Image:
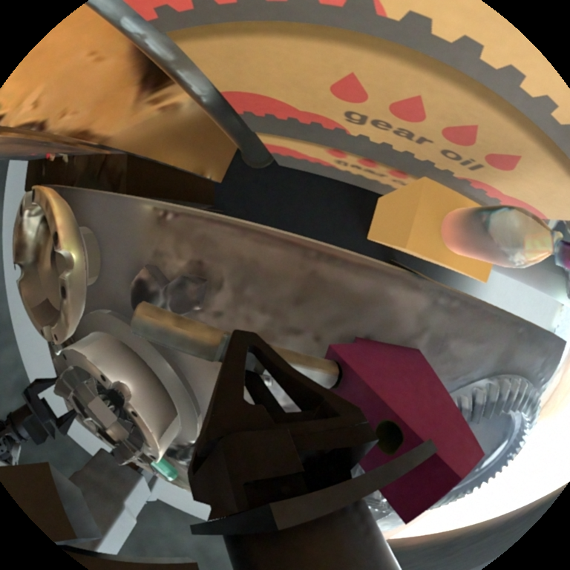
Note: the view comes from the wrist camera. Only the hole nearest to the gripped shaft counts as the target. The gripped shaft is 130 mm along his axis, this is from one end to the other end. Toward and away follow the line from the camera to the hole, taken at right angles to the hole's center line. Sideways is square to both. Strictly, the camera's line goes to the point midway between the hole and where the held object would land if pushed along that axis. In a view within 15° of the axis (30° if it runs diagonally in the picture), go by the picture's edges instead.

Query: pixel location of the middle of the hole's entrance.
[333, 374]
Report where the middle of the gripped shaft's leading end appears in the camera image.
[331, 375]
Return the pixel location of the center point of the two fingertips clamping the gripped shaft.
[240, 345]
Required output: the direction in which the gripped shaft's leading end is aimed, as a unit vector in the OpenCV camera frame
[0.89, 0.34, 0.30]
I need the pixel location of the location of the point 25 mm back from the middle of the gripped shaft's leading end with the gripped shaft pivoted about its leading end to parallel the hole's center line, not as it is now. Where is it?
[299, 378]
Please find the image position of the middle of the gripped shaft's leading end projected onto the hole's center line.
[329, 375]
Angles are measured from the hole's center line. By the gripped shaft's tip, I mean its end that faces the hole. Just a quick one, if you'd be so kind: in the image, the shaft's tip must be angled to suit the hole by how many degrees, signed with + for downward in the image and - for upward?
-15°
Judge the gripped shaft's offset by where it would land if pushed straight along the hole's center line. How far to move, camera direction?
2 mm away from the camera.
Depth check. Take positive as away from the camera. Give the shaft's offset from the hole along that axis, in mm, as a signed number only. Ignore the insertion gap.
-2
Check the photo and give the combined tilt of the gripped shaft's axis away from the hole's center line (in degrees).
15°
